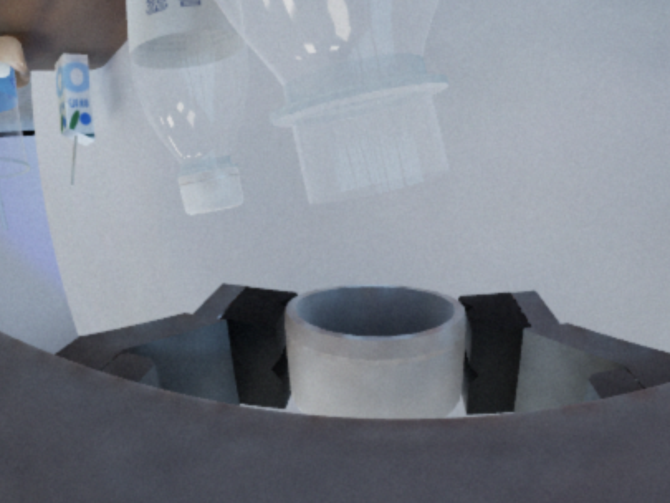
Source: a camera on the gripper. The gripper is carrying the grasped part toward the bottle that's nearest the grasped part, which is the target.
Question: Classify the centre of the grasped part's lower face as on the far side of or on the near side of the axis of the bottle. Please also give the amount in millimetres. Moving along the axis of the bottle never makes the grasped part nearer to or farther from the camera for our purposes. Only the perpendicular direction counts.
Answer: Can't tell exactly from this view: probably between 13 mm to the near side and 1 mm to the near side. I'd look again from closer, or from another side.

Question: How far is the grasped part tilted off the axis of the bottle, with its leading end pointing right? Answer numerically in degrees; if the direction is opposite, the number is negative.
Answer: 14

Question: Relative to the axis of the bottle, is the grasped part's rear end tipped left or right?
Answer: Left

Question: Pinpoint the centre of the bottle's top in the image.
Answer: (361, 109)

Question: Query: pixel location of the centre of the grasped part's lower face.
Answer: (375, 307)

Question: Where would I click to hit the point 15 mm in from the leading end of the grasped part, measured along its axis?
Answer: (375, 381)

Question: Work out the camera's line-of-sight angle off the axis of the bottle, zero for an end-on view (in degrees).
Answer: 84 degrees

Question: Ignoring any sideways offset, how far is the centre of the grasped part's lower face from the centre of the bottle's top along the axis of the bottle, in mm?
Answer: 35 mm

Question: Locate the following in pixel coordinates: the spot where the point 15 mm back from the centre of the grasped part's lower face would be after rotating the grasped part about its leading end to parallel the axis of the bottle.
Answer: (396, 379)

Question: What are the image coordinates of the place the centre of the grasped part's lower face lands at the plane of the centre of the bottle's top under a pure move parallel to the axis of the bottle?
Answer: (326, 113)
